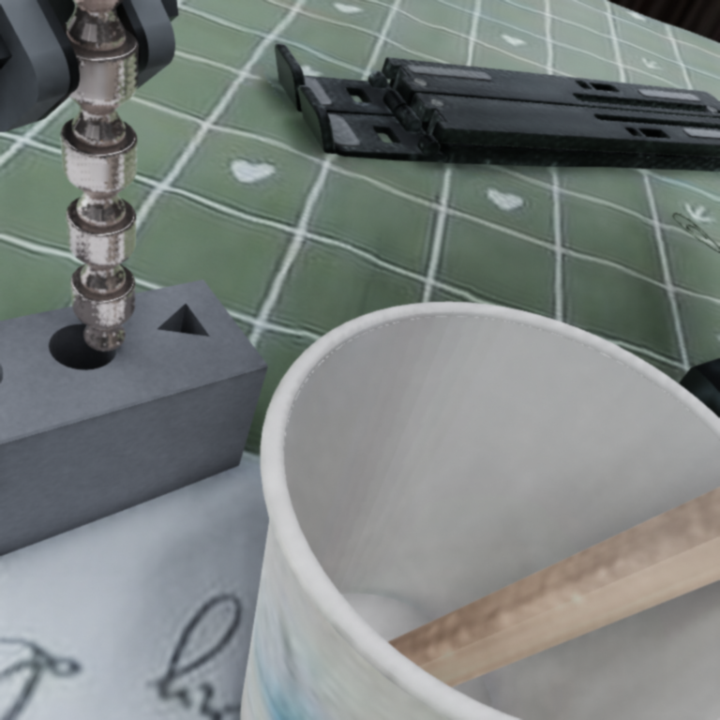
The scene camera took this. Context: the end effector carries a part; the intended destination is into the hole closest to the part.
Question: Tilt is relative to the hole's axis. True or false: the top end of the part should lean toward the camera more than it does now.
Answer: False
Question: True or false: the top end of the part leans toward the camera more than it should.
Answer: True
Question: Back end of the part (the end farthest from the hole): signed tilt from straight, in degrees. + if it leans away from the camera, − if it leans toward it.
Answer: -3°
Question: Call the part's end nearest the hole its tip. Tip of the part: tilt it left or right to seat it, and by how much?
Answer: Left by 5°
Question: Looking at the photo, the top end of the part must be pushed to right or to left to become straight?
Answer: right
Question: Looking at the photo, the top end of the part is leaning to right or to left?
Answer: left
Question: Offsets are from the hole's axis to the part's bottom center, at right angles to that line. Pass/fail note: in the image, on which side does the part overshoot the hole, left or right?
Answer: Right
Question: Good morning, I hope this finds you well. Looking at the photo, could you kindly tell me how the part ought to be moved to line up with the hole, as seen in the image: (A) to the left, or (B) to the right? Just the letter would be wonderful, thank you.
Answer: A
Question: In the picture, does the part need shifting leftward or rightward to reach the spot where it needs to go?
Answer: It needs shifting leftward.
